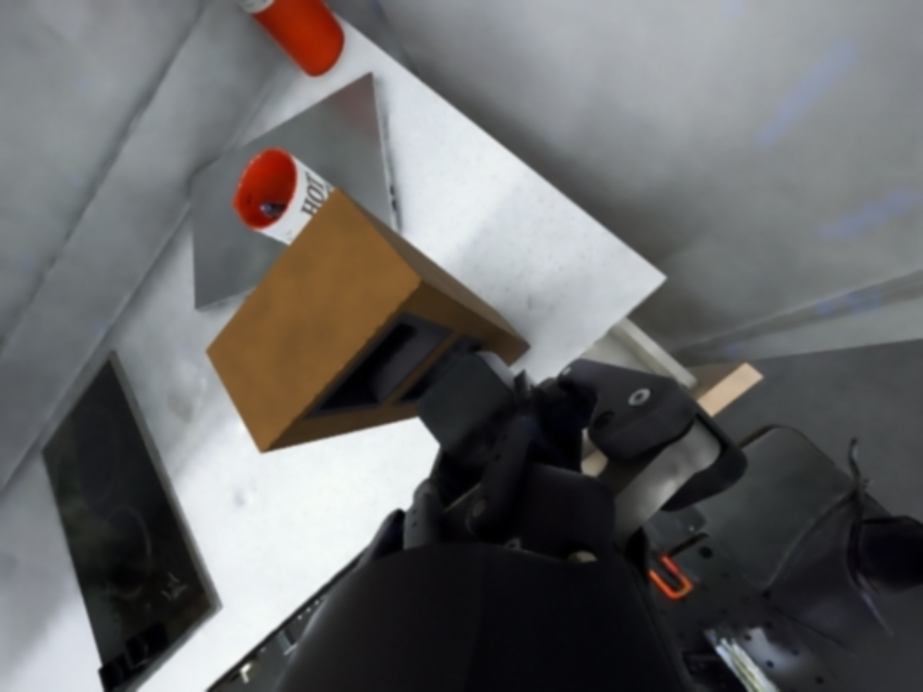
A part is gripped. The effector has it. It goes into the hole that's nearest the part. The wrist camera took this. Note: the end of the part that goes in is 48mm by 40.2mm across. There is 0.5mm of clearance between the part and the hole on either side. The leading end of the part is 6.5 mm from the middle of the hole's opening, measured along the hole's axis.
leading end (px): x=452, y=373
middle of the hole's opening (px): x=443, y=372
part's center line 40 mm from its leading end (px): x=498, y=428
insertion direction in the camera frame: [-0.63, -0.72, 0.31]
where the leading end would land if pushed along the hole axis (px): x=445, y=365
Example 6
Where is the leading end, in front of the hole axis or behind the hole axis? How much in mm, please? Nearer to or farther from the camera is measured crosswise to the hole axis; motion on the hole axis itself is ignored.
Unclear from this view: probably between 17.0 mm in front and 4.0 mm in front. I'd look again from closer, or from another side.
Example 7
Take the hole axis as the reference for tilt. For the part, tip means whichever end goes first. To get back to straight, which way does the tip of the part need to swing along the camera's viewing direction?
Away from the camera
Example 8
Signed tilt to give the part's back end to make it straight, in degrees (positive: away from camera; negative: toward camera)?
-4°
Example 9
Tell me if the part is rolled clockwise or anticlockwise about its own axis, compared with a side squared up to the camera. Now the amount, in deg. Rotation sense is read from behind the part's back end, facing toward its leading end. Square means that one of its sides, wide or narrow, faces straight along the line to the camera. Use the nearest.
anticlockwise, 18 deg
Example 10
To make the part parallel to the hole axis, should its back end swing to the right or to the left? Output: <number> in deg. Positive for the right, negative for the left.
0
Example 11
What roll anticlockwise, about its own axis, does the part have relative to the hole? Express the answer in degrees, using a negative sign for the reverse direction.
2
